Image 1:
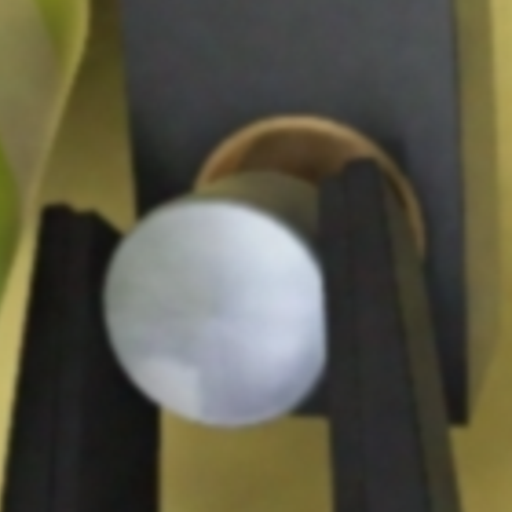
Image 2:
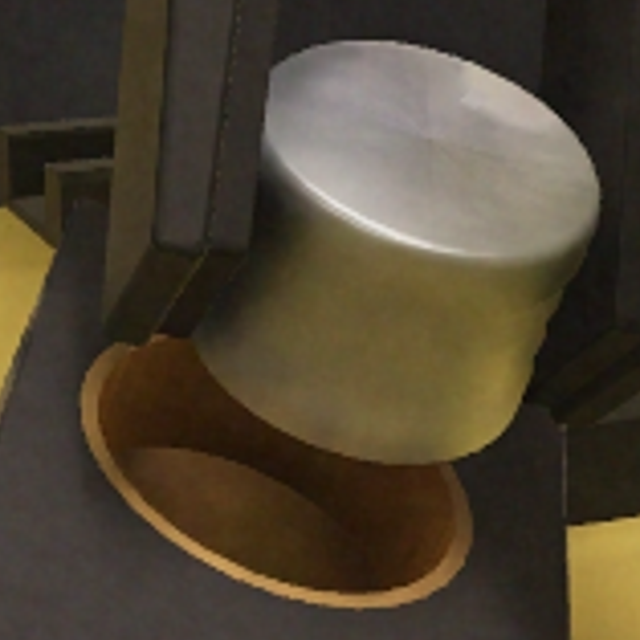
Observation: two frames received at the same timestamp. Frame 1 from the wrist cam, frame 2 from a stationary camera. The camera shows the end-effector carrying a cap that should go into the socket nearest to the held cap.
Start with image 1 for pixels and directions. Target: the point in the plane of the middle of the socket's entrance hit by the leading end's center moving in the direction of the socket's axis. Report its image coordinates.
(290, 249)
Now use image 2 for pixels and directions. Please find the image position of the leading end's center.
(349, 351)
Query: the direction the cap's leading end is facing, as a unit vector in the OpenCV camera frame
[-0.22, 0.78, 0.58]
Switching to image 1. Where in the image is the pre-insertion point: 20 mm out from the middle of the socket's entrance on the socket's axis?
(253, 281)
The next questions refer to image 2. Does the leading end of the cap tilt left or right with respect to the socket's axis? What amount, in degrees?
Right, 4 degrees
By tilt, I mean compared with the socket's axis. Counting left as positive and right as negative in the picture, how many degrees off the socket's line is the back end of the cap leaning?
4°
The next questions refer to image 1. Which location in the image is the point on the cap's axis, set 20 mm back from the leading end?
(220, 312)
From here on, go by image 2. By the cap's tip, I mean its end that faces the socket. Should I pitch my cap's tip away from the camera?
No.
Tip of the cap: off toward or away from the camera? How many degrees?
Away, 7°
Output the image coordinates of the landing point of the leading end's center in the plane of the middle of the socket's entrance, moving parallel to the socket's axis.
(301, 451)
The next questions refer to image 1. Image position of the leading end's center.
(264, 273)
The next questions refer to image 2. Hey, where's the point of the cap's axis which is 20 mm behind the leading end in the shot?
(421, 162)
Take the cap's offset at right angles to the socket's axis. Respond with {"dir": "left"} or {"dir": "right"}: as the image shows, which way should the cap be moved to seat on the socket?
{"dir": "left"}
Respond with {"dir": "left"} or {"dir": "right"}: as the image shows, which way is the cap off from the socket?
{"dir": "right"}
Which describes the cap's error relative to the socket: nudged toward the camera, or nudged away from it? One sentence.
It's nudged away from the camera.
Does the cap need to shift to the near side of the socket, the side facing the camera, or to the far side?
near
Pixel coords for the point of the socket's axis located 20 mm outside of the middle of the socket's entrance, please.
(367, 272)
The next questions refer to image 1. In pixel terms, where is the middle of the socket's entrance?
(302, 236)
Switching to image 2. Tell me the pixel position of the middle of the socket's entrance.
(278, 457)
